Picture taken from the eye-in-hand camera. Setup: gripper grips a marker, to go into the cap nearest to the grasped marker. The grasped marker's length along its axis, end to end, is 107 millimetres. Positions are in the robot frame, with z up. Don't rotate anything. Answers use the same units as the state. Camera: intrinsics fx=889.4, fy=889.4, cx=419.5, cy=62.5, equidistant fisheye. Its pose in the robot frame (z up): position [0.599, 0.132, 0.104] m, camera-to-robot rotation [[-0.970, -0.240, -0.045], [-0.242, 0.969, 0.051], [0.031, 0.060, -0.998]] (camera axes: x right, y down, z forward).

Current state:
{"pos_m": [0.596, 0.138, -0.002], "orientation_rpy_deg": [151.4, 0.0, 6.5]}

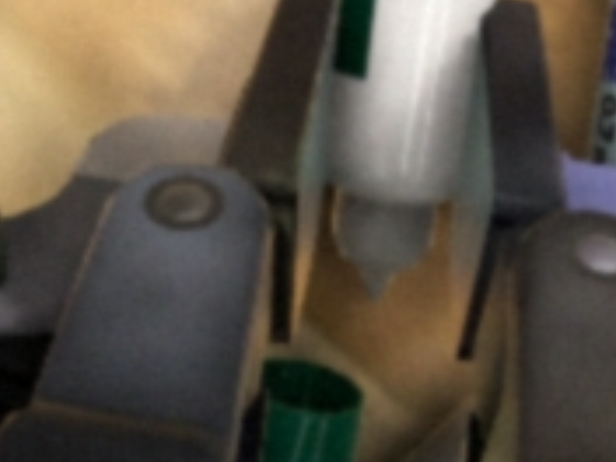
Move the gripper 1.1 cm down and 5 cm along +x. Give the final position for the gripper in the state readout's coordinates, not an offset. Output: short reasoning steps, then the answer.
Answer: Now at [0.596, 0.138, -0.002]
Move by [0.050, 0.000, -0.011]
x: 0.596 + 0.050 = 0.646
y: 0.138 + 0.000 = 0.138
z: -0.002 - 0.011 = -0.013
So: [0.646, 0.138, -0.013]
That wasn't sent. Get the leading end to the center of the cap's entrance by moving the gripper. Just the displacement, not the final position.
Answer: [0.006, 0.012, 0.003]
